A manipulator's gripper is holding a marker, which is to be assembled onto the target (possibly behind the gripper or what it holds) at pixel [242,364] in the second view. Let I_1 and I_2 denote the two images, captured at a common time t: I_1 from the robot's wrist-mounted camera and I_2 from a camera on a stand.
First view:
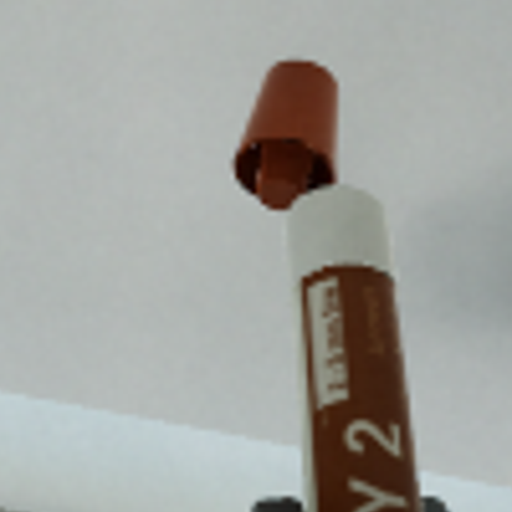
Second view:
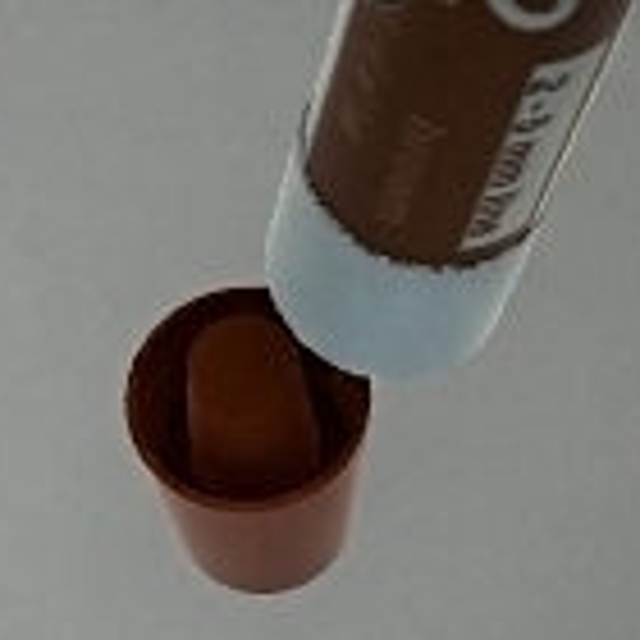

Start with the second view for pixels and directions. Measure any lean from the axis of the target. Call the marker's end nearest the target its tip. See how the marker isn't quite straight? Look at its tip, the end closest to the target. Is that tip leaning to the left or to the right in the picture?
Left

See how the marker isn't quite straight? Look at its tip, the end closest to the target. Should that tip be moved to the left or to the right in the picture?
Right

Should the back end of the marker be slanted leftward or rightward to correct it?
It should be slanted leftward.

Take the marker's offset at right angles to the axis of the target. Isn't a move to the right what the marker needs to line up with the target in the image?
No

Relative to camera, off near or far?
Far
